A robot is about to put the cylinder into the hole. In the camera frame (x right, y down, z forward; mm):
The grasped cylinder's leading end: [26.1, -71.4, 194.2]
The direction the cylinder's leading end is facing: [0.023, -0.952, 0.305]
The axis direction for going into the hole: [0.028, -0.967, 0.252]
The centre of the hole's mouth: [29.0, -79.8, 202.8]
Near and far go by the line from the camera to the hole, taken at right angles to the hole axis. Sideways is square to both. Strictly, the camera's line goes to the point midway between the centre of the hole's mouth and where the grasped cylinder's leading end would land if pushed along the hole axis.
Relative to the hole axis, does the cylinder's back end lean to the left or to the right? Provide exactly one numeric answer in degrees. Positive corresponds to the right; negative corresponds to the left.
1

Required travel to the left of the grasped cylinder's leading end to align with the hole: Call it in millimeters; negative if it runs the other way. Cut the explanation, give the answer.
-1.8

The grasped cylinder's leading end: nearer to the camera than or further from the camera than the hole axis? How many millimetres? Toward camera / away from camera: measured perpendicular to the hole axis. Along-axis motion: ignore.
nearer, 6.5 mm

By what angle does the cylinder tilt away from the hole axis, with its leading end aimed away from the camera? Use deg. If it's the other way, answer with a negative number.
3
